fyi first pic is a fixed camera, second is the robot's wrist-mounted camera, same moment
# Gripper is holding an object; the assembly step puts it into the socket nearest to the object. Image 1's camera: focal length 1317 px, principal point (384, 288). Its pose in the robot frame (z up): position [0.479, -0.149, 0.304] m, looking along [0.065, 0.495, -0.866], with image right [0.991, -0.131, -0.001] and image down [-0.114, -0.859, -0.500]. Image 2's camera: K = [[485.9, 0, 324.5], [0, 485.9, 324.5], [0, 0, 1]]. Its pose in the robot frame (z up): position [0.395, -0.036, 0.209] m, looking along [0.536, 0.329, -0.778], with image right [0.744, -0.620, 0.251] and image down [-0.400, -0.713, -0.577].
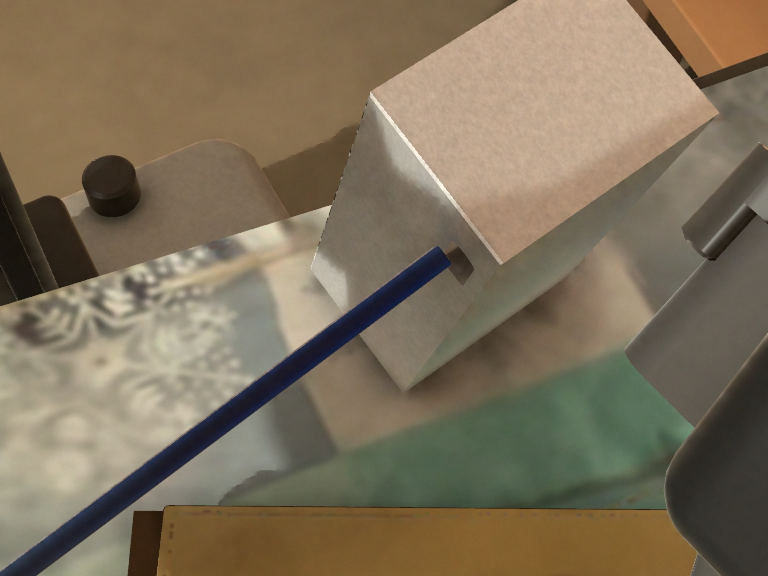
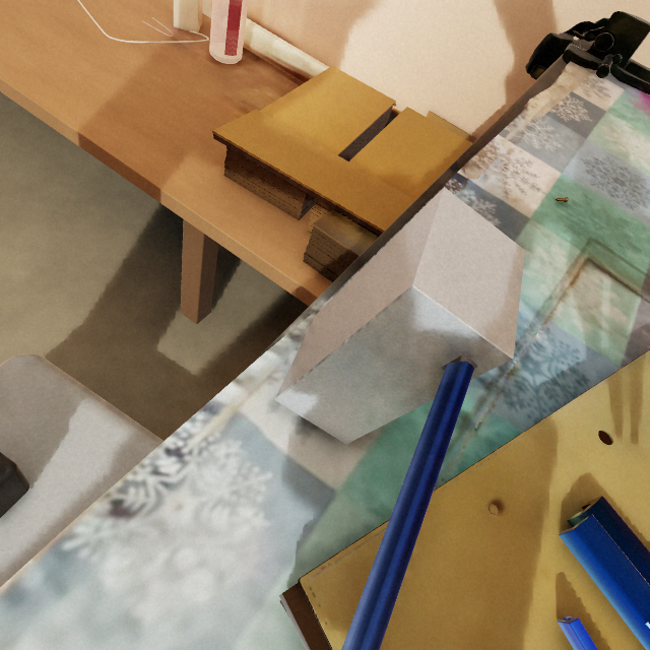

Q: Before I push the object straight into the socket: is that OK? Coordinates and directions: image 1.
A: Not yet. Tilt the object's rear end 2° up in the image and 13° toward the camera, pivoting on its leading end. Roll it 11° counterclockwise, as seen from its rear end. Shift the object 2.9 mm down in the image and 3.5 mm away from the camera. Then slide it straight in.
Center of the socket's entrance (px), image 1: (457, 263)
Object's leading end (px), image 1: (442, 255)
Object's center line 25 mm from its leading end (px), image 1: (337, 334)
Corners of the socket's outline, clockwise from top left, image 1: (452, 238), (475, 268), (462, 286), (440, 258)
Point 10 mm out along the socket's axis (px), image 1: (417, 290)
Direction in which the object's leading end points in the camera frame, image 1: [0.80, -0.60, 0.09]
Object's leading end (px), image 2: (461, 365)
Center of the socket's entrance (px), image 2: (459, 366)
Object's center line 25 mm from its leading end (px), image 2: (436, 434)
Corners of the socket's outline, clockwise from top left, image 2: (440, 367), (463, 354), (480, 365), (456, 378)
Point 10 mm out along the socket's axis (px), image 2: (454, 390)
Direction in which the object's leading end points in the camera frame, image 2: [0.42, -0.79, 0.44]
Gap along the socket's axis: 3.1 mm
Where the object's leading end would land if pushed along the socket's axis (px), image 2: (462, 358)
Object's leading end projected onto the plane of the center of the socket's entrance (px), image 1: (454, 247)
